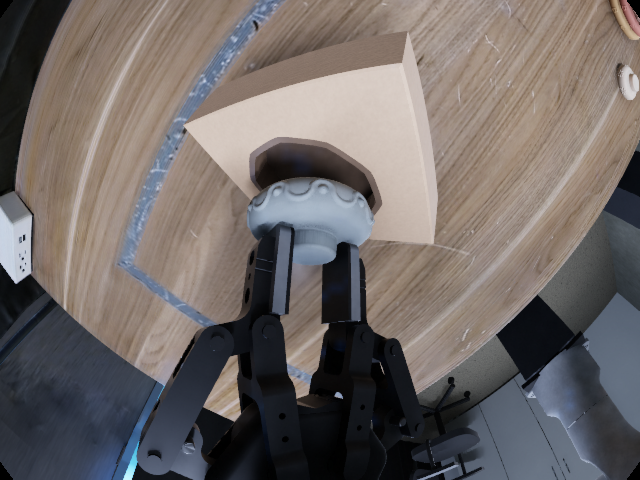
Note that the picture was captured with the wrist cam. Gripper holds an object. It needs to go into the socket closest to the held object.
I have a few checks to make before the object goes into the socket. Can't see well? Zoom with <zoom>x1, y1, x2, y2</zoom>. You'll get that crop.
<zoom>180, 70, 440, 330</zoom>
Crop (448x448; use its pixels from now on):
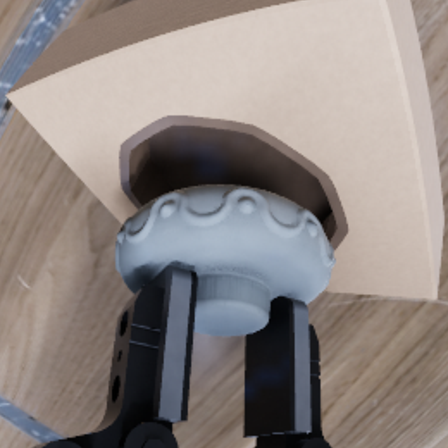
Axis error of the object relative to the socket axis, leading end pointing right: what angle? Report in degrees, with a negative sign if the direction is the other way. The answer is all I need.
-16
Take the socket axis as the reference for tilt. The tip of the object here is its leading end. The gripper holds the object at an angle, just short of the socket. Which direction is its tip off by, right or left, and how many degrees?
Left, 16 degrees
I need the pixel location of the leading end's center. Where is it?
[225, 238]
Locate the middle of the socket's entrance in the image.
[227, 206]
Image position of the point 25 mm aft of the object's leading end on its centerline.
[221, 318]
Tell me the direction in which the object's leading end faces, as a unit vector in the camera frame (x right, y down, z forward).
[0.02, -0.91, 0.40]
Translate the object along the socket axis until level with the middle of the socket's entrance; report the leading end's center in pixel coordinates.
[235, 210]
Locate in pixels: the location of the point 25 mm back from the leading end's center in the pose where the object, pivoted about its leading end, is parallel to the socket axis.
[196, 313]
